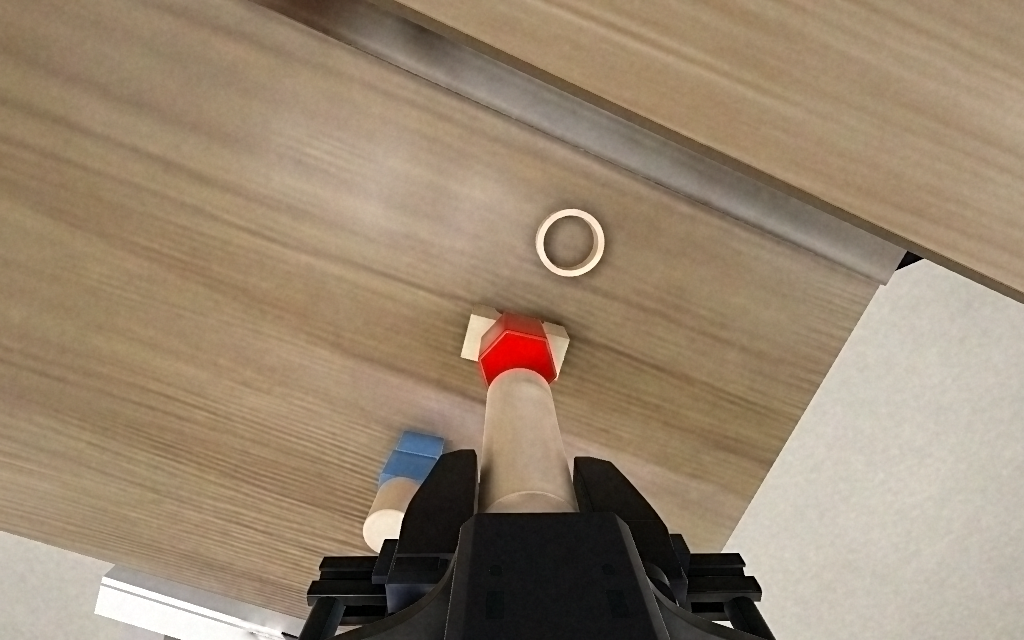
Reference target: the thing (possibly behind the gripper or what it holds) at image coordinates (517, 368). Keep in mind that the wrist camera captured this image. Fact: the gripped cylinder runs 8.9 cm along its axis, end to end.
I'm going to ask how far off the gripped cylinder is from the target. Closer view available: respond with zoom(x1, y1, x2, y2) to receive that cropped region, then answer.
zoom(420, 250, 740, 570)
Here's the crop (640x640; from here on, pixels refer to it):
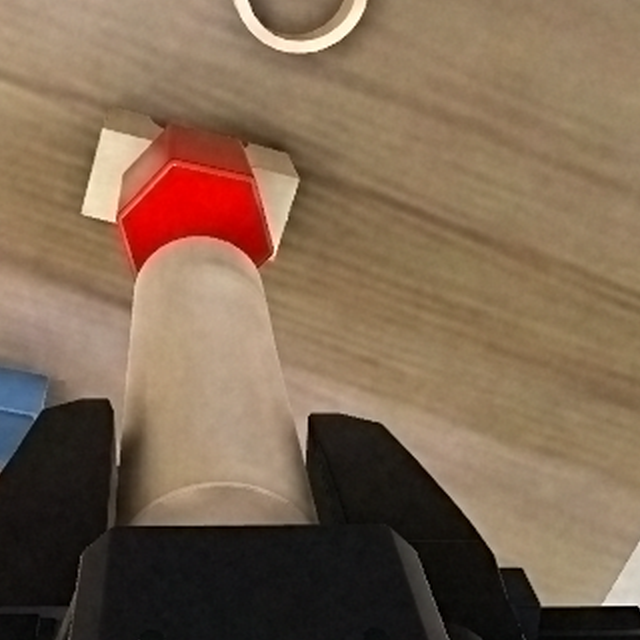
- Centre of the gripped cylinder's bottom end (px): [198, 293]
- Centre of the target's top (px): [195, 236]
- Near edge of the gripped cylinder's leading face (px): [193, 234]
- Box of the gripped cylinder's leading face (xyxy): [134, 235, 262, 350]
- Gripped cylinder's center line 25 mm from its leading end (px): [203, 347]
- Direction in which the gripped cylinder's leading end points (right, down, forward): [-0.02, -0.26, 0.96]
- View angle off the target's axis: 21.2 degrees
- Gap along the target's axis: 25.1 mm
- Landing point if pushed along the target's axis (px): [195, 252]
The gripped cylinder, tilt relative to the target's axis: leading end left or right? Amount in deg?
Left, 0.5 degrees
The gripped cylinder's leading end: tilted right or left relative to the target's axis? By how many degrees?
Left, 0.5 degrees
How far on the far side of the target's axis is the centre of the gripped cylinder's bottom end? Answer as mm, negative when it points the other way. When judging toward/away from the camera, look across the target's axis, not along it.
4.4
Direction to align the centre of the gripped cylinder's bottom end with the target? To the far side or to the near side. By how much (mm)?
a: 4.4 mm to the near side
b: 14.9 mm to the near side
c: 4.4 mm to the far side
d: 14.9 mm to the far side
a
